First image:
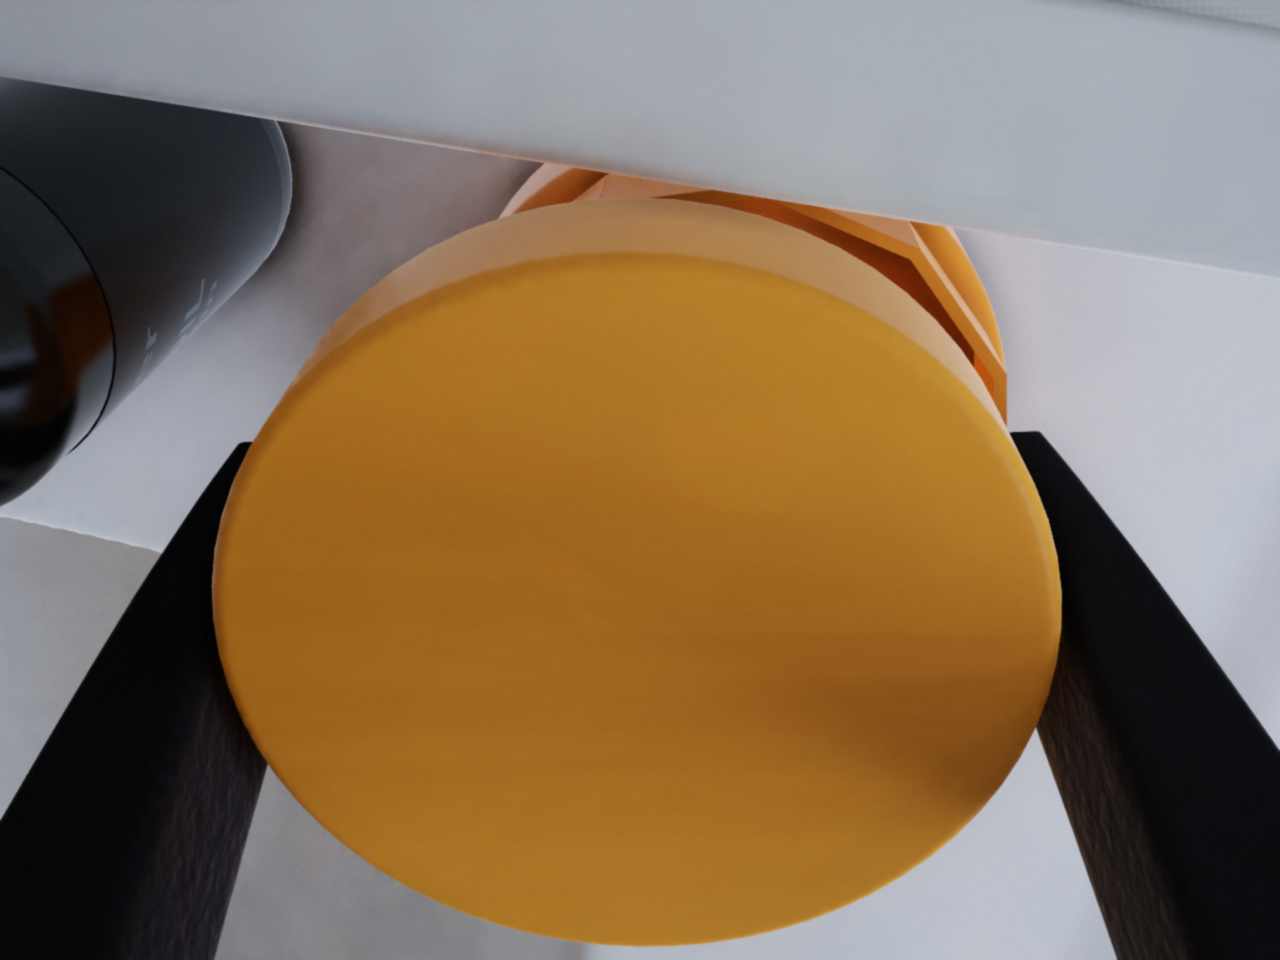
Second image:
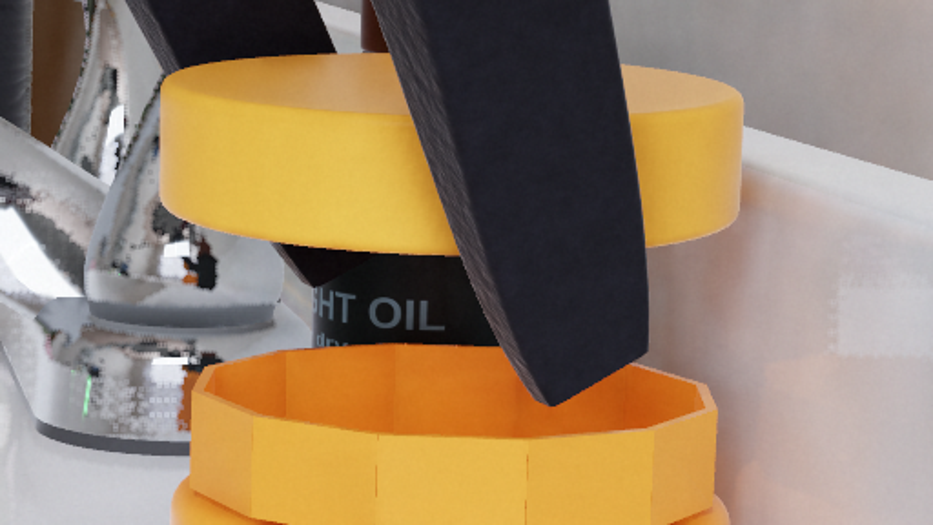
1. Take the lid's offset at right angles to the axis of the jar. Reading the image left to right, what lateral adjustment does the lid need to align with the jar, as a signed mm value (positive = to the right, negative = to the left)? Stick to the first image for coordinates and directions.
+8 mm
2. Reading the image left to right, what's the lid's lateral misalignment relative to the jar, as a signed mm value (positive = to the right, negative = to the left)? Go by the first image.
-8 mm
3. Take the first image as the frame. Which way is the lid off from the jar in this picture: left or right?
left
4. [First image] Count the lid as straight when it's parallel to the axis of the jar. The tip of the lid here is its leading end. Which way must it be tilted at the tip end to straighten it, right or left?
right
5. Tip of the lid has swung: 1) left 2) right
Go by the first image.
1
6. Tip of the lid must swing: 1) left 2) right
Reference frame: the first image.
2
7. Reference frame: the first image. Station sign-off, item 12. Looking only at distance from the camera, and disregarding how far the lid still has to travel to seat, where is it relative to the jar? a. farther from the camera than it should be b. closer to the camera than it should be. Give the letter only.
b
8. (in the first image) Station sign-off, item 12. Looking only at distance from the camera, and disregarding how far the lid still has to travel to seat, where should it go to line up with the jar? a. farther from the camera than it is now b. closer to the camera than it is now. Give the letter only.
a
